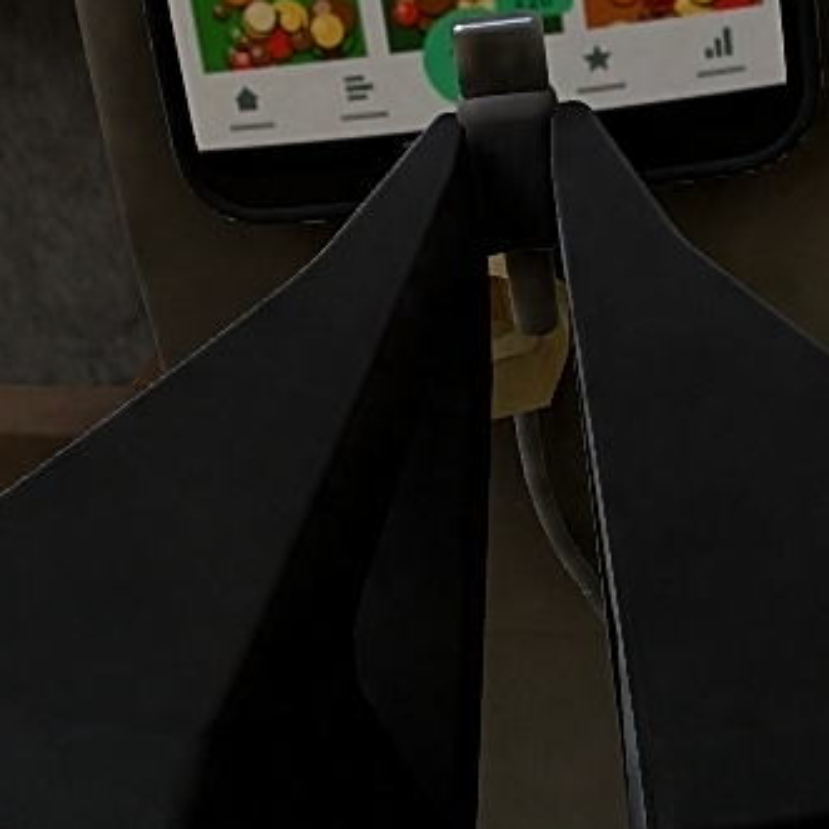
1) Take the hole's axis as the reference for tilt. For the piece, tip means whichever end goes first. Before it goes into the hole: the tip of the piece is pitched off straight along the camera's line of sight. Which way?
Toward the lens
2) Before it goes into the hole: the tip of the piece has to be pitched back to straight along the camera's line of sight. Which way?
Away from the lens
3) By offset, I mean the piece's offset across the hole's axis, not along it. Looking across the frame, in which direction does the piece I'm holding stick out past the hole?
To the right.
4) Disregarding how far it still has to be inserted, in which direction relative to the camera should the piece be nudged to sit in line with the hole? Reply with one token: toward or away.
away
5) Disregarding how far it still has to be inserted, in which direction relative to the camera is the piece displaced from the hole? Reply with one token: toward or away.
toward
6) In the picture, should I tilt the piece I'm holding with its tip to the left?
No
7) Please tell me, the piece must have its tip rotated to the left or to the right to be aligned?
To the right.
